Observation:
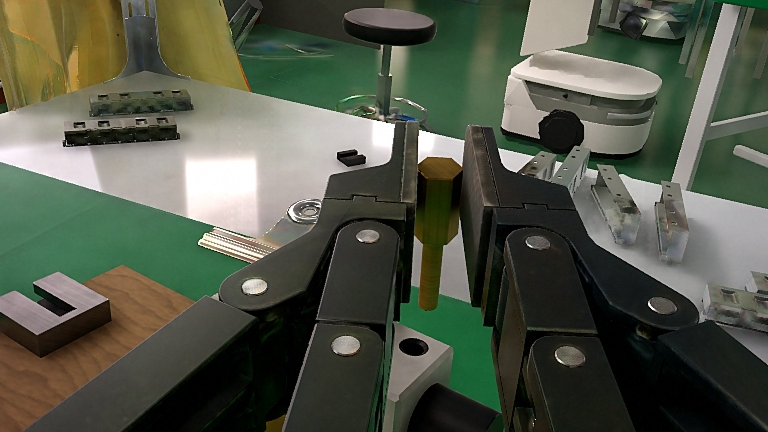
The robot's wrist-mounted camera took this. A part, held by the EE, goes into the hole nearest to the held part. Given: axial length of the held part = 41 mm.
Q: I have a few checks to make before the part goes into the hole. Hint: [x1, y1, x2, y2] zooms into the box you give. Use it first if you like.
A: [280, 150, 520, 390]
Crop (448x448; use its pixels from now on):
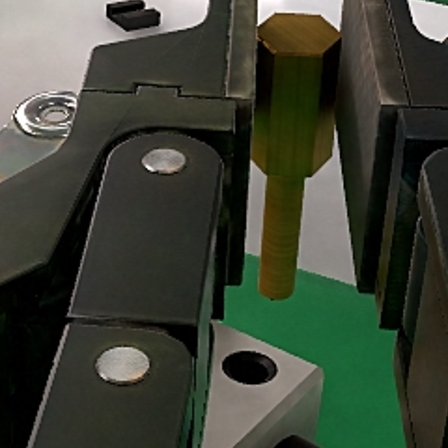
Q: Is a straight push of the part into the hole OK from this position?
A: Not yet. Swing the part's top 7° farther from the camera, pivoting on its bottom. Move the part 2.5 mm left and 2.5 mm farther from the camera. Then guide it straight in.
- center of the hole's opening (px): (249, 367)
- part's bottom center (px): (275, 292)
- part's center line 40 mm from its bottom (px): (297, 39)
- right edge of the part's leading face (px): (294, 294)
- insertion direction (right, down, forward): [-0.07, 0.89, 0.45]
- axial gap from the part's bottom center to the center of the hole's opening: 14.8 mm
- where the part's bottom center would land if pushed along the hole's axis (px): (265, 380)
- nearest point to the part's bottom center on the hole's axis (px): (259, 280)
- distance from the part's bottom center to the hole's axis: 3.5 mm
